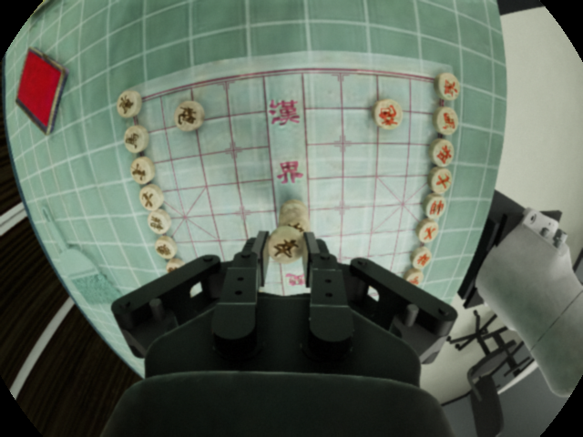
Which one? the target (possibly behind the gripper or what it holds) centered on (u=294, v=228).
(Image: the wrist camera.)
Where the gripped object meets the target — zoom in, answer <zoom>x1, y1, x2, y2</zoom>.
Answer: <zoom>260, 190, 360, 290</zoom>
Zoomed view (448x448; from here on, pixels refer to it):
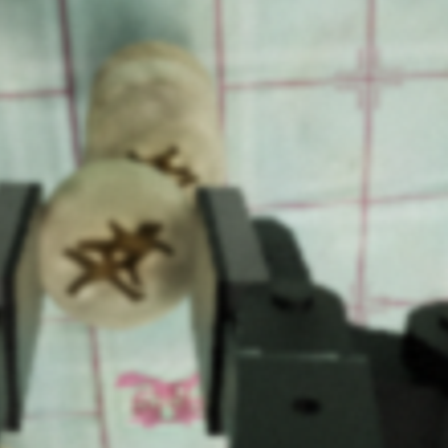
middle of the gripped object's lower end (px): x=118, y=232
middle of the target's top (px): x=154, y=172
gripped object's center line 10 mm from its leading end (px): x=117, y=258
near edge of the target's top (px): x=156, y=107
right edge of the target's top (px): x=226, y=173
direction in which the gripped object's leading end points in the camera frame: [-0.01, -0.28, 0.96]
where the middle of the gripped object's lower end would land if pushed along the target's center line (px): x=121, y=170
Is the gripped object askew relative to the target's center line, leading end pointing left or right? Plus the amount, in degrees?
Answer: 1° left
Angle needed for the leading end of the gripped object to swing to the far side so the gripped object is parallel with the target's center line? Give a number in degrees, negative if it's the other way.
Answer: -11
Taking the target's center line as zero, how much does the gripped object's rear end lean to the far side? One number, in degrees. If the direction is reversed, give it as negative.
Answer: -11
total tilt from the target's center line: 11°
